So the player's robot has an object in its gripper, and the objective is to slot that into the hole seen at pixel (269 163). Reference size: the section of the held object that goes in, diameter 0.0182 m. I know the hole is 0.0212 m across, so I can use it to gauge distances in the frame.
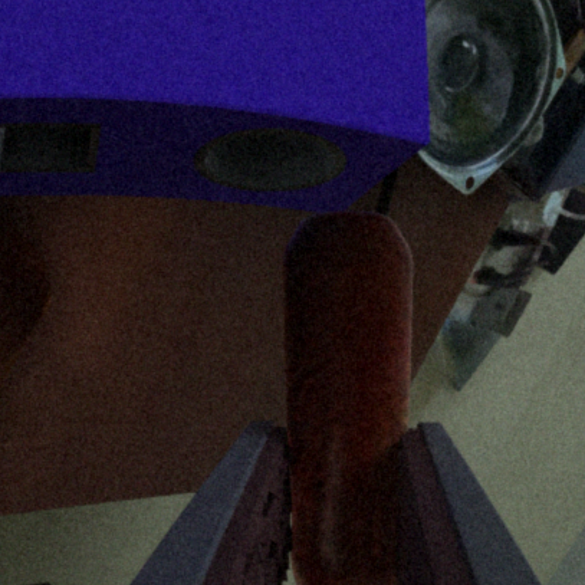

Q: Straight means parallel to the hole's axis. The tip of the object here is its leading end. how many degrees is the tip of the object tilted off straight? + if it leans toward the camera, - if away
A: +12°
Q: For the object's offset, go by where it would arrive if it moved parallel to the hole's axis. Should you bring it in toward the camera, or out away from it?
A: Out away from it
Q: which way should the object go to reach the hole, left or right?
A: left
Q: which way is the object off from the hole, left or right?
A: right
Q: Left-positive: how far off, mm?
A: -11.9 mm
